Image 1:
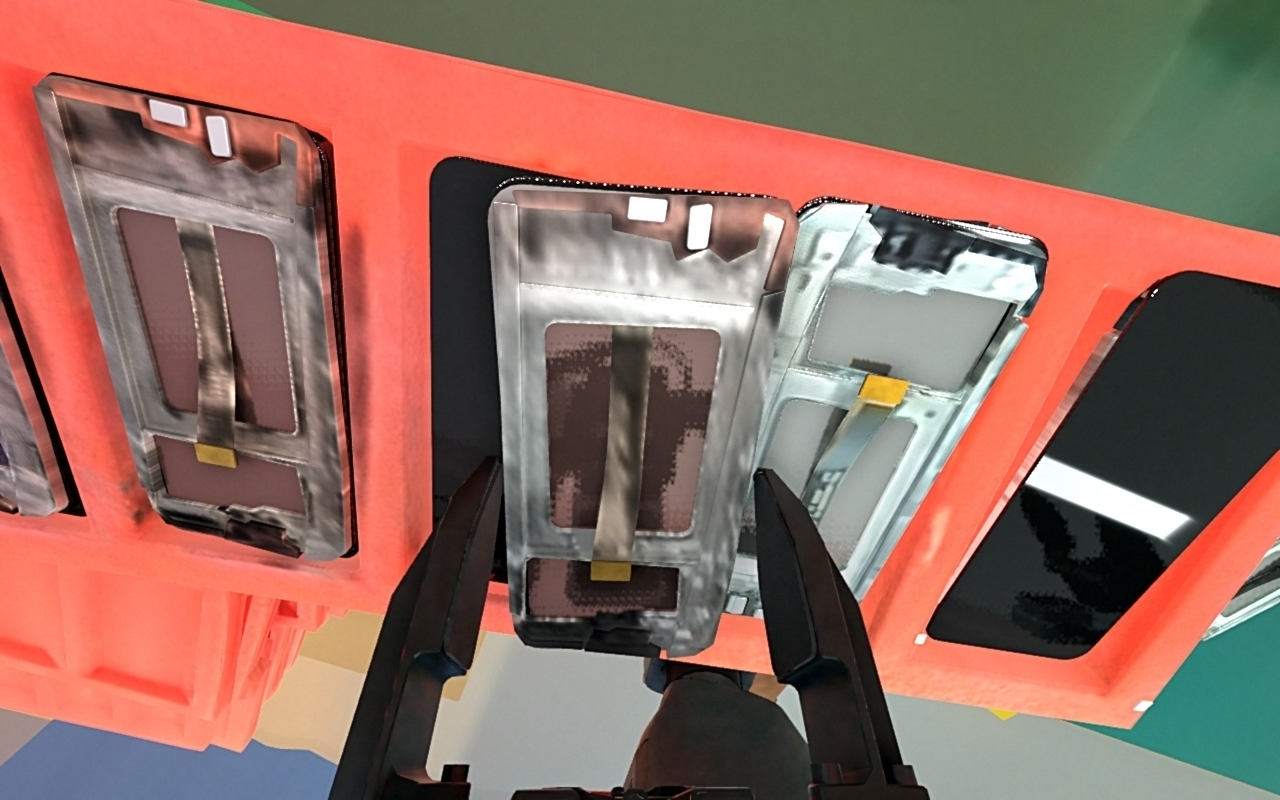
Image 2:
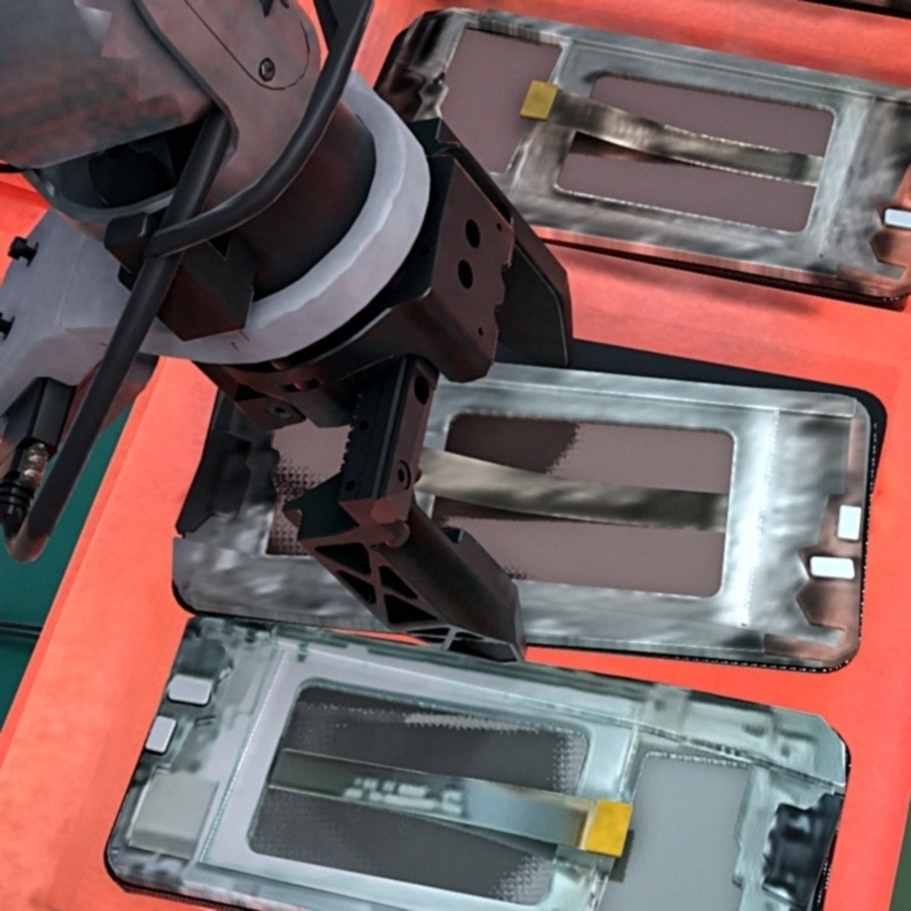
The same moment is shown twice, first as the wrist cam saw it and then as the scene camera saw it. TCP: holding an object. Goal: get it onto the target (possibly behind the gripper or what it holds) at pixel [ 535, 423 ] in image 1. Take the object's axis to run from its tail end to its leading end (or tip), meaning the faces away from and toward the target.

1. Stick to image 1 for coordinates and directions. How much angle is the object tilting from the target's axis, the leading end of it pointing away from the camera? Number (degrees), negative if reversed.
-0.2
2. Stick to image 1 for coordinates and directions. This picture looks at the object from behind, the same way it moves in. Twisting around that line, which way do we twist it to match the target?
Clockwise.
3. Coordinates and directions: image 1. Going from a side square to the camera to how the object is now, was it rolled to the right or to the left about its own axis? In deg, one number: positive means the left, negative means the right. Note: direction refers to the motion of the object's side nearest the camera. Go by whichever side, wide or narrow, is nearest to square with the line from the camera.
-4.2
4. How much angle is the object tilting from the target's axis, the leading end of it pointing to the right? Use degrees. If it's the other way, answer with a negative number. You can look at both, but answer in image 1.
-4.5
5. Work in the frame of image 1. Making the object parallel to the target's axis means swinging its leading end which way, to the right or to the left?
Right
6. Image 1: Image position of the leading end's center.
[627, 471]
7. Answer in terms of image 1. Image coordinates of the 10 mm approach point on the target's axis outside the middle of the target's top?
[528, 437]
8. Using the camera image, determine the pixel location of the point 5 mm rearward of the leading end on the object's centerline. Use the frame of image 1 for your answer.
[627, 481]
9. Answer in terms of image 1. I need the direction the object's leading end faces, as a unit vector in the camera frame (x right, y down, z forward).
[-0.03, -0.45, 0.89]
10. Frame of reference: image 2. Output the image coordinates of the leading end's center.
[525, 506]
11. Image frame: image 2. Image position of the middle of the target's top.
[551, 450]
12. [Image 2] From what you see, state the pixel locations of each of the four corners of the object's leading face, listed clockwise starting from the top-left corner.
[229, 349], [880, 402], [856, 682], [163, 613]
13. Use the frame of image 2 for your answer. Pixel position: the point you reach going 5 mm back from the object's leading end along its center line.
[524, 495]
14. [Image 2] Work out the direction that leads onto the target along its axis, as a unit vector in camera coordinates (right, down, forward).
[0.06, 0.59, 0.80]
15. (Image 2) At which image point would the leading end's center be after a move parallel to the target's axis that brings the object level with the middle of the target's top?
[529, 563]
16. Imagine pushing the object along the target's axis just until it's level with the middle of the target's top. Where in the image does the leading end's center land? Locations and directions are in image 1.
[632, 433]
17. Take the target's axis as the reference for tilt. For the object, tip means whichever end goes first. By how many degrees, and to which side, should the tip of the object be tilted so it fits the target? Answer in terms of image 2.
2.0° to the left
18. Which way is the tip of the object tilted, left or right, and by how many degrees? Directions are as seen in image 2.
Right, 2.0 degrees
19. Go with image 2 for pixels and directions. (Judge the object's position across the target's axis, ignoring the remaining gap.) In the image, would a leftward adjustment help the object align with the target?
No
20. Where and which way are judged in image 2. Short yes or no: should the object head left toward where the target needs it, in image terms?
No
